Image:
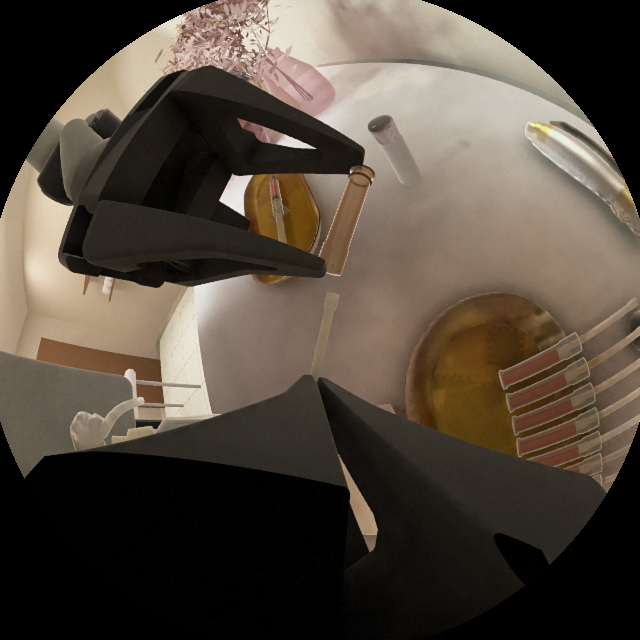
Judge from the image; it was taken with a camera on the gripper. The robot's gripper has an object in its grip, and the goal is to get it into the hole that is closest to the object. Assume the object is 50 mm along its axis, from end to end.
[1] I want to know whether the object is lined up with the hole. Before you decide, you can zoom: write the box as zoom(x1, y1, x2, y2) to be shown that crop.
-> zoom(260, 250, 410, 400)
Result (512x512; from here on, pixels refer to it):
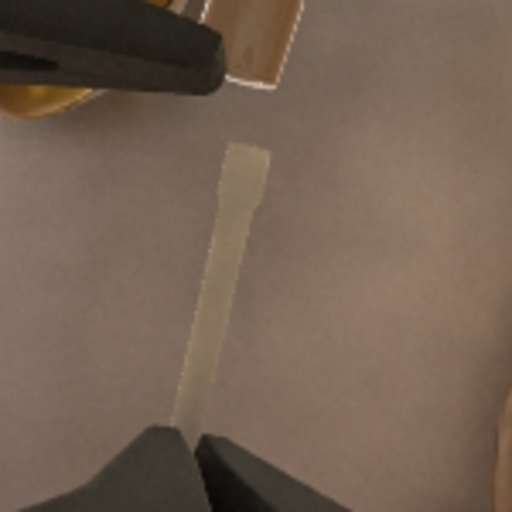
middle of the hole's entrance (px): (232, 71)
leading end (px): (250, 145)
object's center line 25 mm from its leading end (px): (193, 396)
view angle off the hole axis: 80.7°
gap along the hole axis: 7 mm
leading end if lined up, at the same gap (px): (212, 136)
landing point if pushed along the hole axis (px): (270, 76)
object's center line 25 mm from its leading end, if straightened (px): (174, 397)
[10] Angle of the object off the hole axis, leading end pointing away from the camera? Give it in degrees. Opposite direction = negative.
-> -4.7
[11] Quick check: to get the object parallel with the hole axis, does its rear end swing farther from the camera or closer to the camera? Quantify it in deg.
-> closer, 4.7°
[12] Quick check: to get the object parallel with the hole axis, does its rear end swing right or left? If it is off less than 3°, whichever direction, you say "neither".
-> left
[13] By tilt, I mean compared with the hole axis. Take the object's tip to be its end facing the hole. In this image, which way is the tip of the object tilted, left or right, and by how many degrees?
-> Left, 4.1 degrees
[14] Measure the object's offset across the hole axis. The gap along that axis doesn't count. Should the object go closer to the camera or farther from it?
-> Farther
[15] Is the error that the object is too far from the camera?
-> No
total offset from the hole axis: 5 mm
